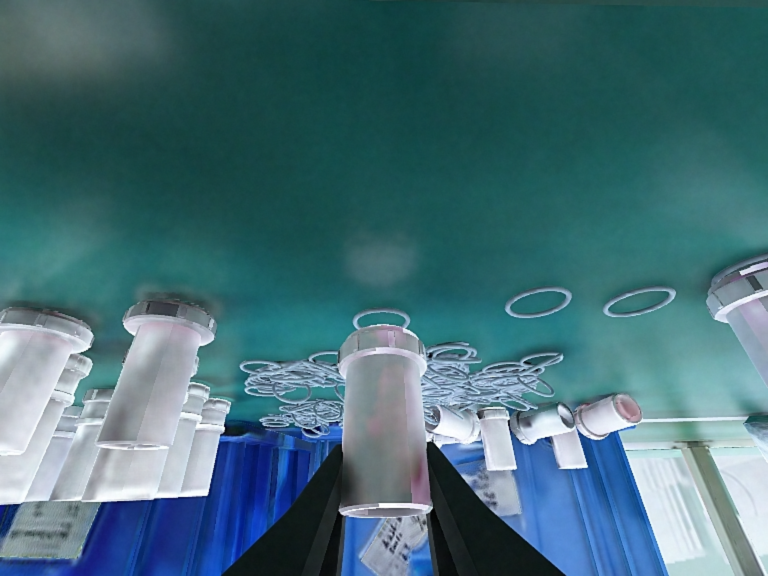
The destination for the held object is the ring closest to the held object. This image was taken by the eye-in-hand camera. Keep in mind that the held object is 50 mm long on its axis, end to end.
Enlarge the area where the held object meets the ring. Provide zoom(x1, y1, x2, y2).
zoom(120, 136, 560, 576)
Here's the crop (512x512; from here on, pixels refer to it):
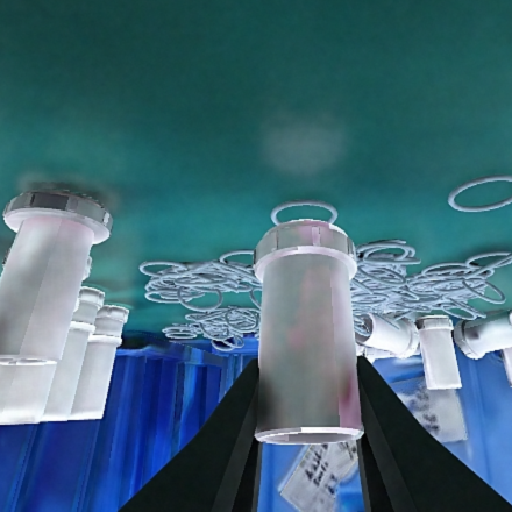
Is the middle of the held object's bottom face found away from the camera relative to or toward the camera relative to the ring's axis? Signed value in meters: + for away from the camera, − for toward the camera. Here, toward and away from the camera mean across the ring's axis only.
-0.0154
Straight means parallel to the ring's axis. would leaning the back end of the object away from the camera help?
yes
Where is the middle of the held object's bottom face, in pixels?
(305, 241)
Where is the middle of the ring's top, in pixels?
(304, 218)
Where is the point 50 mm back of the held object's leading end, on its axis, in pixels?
(309, 436)
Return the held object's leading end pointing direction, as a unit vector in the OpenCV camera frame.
[-0.02, -0.77, 0.64]
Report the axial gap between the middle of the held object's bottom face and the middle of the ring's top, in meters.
0.0151 m
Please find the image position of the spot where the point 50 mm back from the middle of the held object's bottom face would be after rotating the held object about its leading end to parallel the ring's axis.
(310, 437)
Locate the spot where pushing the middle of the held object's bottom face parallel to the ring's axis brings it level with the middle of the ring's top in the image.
(304, 198)
